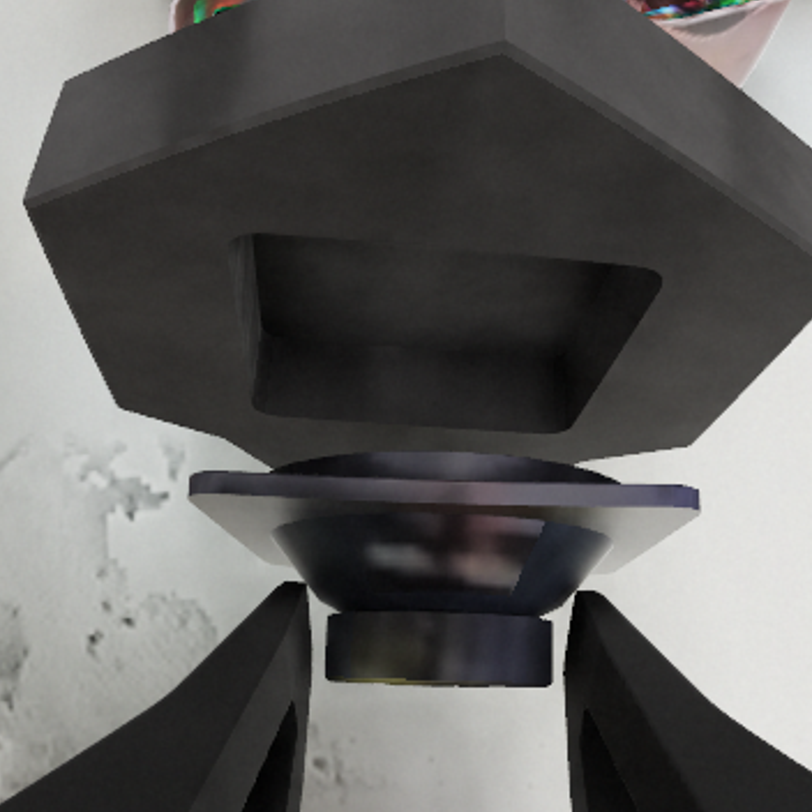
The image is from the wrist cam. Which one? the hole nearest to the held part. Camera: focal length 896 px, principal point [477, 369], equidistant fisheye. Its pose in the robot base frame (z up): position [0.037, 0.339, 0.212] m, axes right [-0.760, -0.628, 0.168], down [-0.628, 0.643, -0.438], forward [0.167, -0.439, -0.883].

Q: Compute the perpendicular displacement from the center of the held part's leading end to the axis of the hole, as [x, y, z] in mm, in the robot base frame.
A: [1.3, 1.1, -5.6]
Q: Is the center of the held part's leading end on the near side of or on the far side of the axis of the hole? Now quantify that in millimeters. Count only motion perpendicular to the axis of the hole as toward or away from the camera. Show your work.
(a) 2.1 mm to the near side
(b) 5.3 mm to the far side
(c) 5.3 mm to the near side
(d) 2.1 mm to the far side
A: Leading end at [443, 491], hole at [428, 353]
Gap along the axis ≈ 22.4 mm
Pushed straight in, it lands at [446, 336]
Its miss has a component of 17.8 px to the near side
Scale that way ≈ 3.35 px/mm
Offset = 17.8 / 3.35 = 5.3 mm
Answer: c
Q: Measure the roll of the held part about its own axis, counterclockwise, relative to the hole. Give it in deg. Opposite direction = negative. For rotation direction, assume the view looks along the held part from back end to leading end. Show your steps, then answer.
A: Across its leading end, its midline runs from [260, 484] to [625, 494]
Matched to the hole, that would run from [258, 479] to [620, 498]
So it's rolled about 6° counterclockwise
Answer: 6
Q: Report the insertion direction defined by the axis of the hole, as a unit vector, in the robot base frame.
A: [0.63, -0.77, 0.00]
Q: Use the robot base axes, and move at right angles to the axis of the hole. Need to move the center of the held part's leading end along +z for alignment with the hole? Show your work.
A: Move right ≈ -2.4 mm, along [-0.77, -0.63, 0.12]
Move to the far side ≈ 5.3 mm, along [-0.09, -0.07, -0.99]
z: -2.4 × 0.12 + 5.3 × -0.99 = -5.5 mm
Answer: No
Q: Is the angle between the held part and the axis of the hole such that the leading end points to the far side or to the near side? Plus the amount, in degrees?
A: Near side, 6 degrees
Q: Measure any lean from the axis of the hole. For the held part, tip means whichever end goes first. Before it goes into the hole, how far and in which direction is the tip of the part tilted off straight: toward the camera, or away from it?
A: 6° toward the camera
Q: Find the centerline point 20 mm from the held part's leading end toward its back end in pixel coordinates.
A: [439, 648]
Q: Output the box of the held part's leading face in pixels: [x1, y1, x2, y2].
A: [258, 441, 628, 524]
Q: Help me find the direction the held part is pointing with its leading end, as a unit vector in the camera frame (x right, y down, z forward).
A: [0.02, -0.94, 0.35]
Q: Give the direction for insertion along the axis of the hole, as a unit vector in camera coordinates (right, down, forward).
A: [0.00, -0.90, 0.45]
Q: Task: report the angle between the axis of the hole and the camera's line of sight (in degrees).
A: 63 degrees
